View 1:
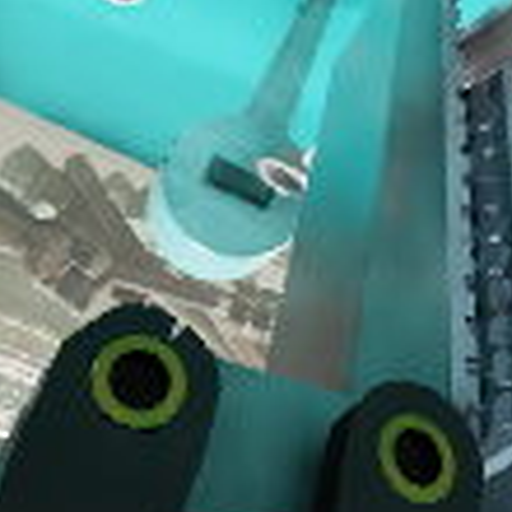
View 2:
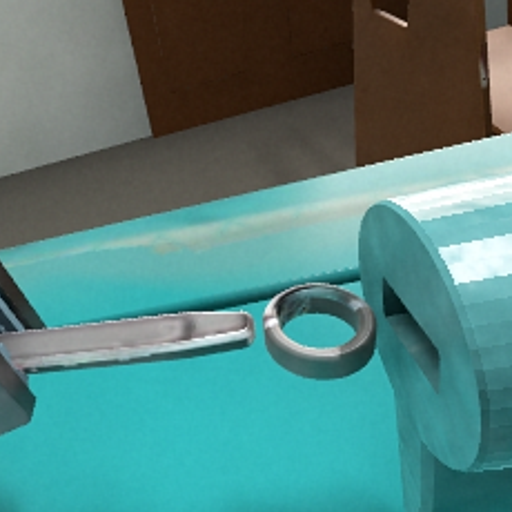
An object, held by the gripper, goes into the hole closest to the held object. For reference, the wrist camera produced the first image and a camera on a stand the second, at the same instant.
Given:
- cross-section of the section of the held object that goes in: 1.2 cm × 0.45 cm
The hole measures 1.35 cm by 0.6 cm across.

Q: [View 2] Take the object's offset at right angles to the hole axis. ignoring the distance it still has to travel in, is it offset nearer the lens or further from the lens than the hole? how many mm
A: further from the lens, 6.9 mm
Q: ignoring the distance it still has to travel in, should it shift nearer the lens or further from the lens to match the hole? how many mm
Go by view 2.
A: nearer the lens, 6.9 mm
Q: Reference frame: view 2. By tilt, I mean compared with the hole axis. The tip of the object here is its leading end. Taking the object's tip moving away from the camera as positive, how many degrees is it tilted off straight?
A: -2.4°
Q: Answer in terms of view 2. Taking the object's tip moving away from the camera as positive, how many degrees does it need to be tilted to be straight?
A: 2.4°
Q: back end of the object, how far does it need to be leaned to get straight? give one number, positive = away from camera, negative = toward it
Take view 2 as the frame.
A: -2.4°
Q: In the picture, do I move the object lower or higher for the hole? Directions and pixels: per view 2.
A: Move it lower in the picture.
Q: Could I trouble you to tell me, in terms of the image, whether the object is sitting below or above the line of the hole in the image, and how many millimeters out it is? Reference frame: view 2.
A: Above, 1.4 mm
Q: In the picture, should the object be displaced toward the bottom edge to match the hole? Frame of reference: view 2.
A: Yes
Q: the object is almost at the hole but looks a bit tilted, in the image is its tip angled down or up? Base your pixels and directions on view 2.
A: its tip is angled down.
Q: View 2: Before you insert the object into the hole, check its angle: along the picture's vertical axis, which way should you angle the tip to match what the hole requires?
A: Up
